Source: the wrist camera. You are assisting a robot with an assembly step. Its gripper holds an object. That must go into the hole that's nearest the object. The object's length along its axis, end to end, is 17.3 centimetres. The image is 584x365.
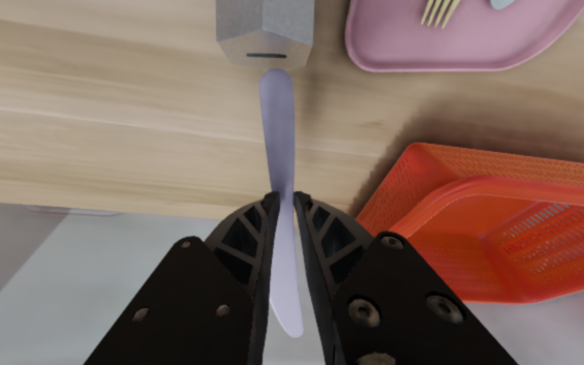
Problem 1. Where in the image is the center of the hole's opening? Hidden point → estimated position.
(266, 55)
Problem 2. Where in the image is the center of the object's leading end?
(275, 69)
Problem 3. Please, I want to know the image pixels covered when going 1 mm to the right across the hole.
1.8
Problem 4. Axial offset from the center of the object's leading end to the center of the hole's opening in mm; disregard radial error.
6 mm
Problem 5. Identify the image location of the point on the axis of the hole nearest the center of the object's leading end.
(266, 67)
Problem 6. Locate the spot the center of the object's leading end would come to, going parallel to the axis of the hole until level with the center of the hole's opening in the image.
(276, 57)
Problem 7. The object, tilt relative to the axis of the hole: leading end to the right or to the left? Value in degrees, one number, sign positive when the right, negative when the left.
-4
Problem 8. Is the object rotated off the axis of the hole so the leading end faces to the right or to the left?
Left
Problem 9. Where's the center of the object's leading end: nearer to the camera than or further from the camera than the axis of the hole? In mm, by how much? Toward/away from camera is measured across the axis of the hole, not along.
2 mm further
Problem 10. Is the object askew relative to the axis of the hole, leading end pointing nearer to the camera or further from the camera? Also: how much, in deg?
1 deg nearer
